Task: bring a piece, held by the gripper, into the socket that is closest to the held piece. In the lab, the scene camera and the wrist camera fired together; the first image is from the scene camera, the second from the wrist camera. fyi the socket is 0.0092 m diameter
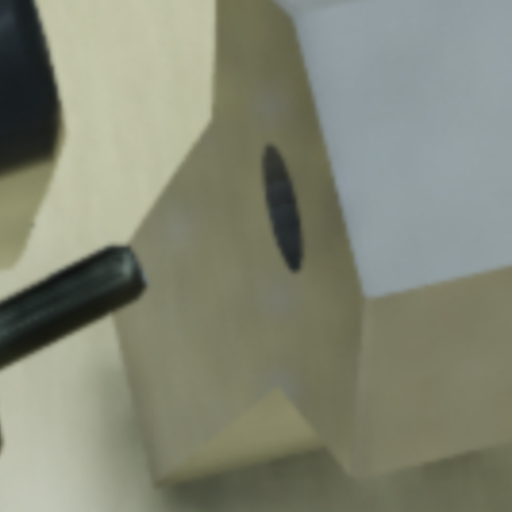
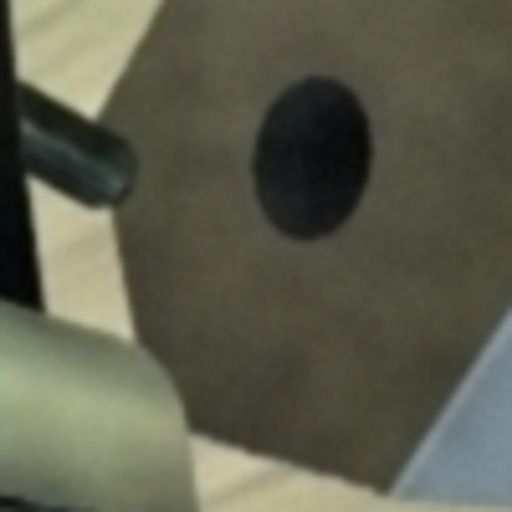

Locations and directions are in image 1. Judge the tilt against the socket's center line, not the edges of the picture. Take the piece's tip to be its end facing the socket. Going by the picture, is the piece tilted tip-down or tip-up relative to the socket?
tip-up
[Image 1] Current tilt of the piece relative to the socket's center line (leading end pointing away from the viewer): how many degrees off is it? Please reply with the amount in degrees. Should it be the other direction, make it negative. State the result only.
-16.2
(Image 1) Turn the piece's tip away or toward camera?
away
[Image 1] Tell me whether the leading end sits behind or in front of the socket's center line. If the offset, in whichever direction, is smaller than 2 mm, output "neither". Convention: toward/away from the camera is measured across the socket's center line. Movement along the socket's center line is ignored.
in front
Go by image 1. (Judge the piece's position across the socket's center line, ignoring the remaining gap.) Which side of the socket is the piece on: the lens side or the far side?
the lens side
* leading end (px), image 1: (138,265)
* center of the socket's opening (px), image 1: (282,208)
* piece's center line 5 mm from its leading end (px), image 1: (72,298)
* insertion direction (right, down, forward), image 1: [0.93, -0.18, 0.33]
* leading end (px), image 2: (121,181)
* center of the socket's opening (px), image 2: (310,158)
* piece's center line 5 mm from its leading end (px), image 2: (47,140)
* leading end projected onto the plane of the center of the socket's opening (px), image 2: (275,205)
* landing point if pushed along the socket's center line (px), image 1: (297,229)
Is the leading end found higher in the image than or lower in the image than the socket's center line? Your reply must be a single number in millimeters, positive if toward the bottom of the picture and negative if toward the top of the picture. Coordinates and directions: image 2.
3
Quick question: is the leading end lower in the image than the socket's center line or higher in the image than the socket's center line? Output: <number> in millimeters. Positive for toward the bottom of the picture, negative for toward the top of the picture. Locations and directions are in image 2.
3
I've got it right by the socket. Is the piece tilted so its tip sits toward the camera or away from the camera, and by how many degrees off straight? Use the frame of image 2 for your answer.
Tip toward the camera, 12.2°
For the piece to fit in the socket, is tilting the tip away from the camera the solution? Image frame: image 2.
Yes
